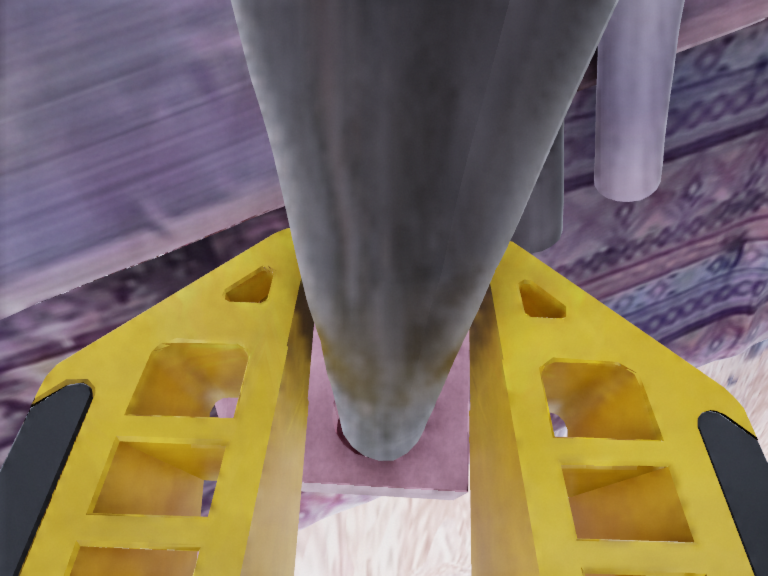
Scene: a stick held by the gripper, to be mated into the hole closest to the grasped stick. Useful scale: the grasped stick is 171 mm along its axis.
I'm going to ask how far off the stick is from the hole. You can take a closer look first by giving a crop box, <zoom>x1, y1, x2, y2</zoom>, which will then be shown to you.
<zoom>260, 330, 460, 530</zoom>
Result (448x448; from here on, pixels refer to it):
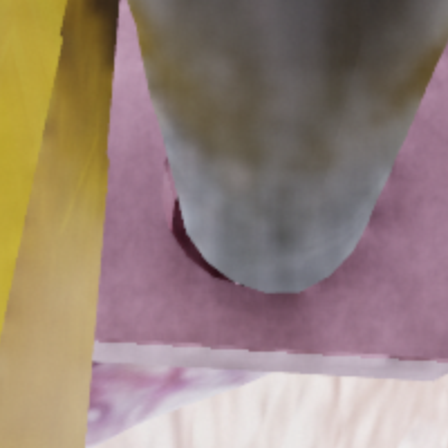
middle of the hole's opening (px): (256, 189)
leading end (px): (275, 196)
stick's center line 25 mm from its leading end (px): (279, 153)
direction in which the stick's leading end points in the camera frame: [-0.02, 0.35, 0.94]

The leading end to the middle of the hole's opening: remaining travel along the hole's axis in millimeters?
Can't tell exactly when looking along the axis: probably 8 to 29 mm. A look from the side would help.
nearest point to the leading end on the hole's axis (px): (257, 168)
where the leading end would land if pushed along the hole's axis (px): (273, 215)

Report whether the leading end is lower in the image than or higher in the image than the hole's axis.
lower

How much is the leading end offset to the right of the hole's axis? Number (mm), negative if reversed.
2.1

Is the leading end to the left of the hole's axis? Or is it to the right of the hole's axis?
right

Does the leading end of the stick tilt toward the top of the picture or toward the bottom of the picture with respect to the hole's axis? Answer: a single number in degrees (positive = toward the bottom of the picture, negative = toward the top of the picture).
0
